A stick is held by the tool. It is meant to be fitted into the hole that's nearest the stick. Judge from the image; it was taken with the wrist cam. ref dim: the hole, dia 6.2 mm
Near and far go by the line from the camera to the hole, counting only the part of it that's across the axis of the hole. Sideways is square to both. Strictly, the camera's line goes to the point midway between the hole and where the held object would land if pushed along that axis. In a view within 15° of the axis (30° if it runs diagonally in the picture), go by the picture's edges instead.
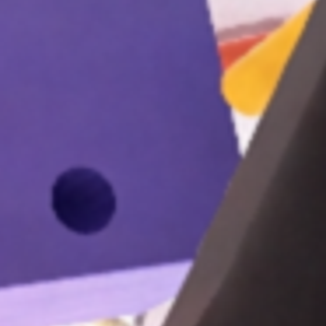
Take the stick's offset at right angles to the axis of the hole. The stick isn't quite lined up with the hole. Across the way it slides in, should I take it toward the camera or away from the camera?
toward
